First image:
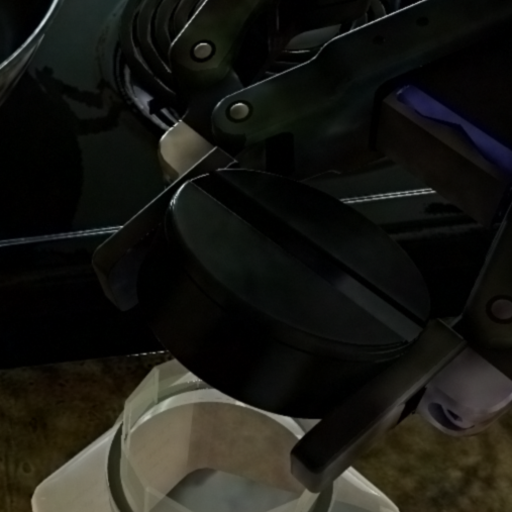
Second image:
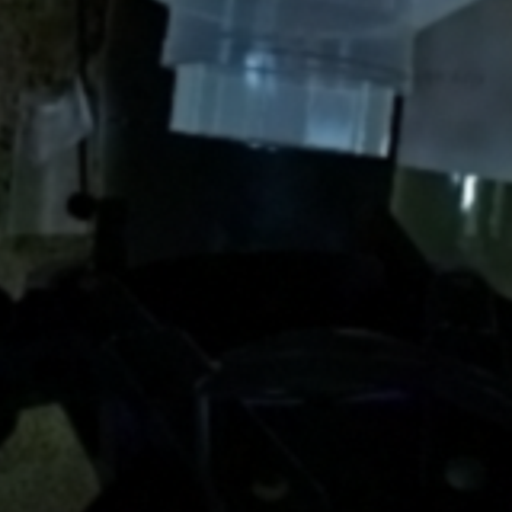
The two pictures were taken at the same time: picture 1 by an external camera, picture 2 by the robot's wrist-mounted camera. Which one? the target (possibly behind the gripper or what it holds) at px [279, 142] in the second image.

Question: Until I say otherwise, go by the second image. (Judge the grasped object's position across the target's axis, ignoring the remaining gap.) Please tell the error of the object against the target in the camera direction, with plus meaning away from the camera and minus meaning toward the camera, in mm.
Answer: -10.4 mm
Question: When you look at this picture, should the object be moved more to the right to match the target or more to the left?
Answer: right
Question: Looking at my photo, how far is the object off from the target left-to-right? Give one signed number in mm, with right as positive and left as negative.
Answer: -1.7 mm
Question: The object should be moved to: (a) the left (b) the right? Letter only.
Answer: b
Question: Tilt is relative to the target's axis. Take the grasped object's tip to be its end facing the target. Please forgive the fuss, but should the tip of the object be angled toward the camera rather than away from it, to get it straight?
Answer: Yes
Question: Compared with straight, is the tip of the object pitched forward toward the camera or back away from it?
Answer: The tip is pitched back away from the camera.
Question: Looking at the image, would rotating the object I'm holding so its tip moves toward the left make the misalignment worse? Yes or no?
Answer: Yes
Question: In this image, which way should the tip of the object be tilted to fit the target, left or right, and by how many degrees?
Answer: Right, 10 degrees
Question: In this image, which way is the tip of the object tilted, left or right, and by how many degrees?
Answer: Left, 10 degrees
